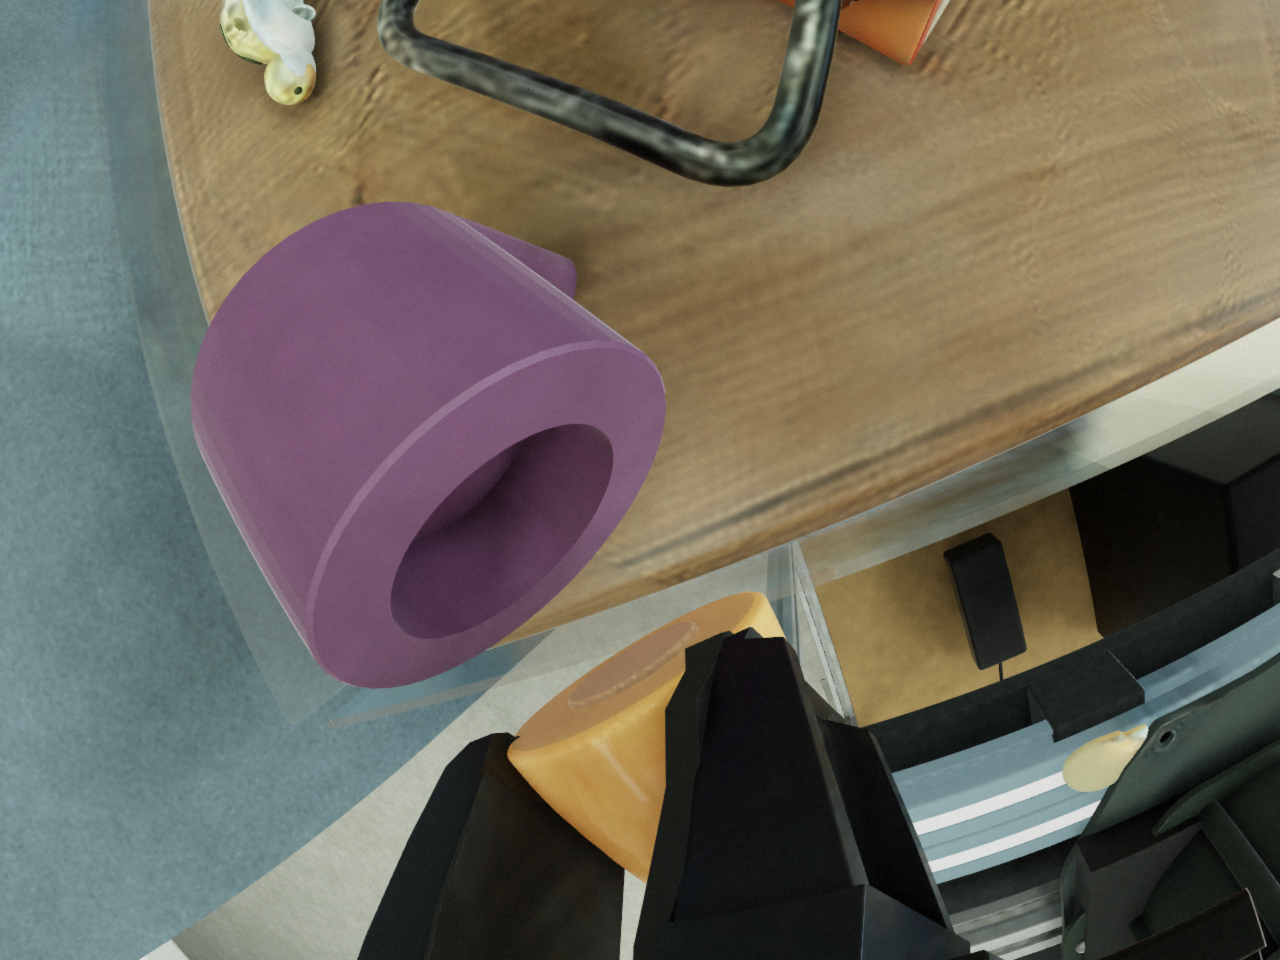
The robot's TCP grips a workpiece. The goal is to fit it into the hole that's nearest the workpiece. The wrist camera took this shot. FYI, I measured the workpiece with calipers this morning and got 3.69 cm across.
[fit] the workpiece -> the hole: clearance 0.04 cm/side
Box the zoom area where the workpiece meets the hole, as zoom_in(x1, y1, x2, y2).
zoom_in(280, 240, 950, 910)
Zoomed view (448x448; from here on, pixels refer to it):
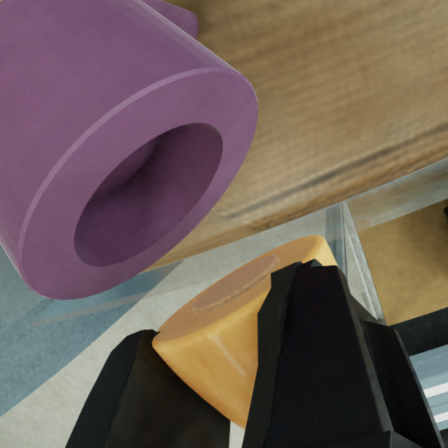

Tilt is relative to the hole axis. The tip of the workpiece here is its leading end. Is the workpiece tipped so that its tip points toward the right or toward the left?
Its tip points toward the right.

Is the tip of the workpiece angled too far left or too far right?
Too far right

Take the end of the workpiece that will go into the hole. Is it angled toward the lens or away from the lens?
Toward the lens

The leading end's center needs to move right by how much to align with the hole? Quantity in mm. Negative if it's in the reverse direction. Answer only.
0.2

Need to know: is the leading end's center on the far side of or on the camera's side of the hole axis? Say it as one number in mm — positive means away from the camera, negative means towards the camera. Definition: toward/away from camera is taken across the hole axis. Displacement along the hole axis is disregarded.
0.4
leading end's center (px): [231, 281]
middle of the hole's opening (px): [154, 200]
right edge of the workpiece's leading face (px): [311, 228]
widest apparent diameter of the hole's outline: 189 px
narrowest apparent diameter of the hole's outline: 84 px
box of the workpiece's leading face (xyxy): [147, 228, 316, 338]
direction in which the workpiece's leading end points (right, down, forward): [-0.53, -0.85, 0.06]
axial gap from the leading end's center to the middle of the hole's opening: 22.3 mm
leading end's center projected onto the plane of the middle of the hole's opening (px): [153, 201]
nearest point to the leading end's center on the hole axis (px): [232, 280]
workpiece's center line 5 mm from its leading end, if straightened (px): [250, 300]
